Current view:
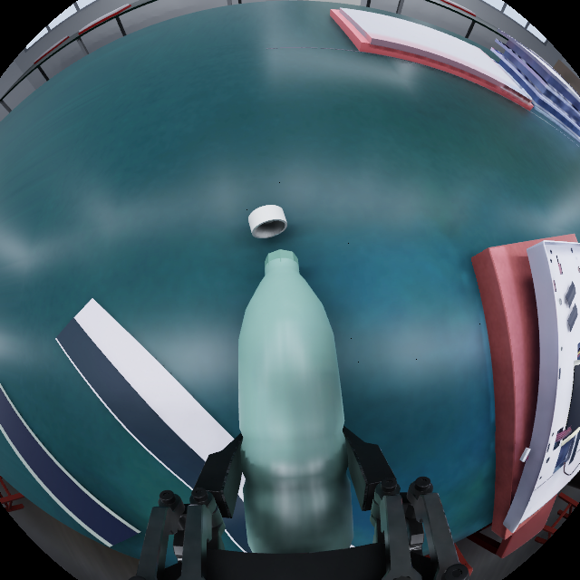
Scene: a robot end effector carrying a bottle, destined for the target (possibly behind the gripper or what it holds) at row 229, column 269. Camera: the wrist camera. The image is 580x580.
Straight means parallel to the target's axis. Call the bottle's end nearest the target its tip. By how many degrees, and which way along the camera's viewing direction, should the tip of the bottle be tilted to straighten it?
18° toward the camera

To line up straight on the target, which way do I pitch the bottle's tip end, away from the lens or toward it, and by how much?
Toward the lens, 18°

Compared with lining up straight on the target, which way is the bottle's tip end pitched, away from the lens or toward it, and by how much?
Away from the lens, 18°

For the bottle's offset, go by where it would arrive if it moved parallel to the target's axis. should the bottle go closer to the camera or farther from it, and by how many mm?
farther from the camera, 7.1 mm

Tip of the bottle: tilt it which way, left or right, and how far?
11° to the left

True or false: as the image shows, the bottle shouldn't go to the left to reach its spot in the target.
False
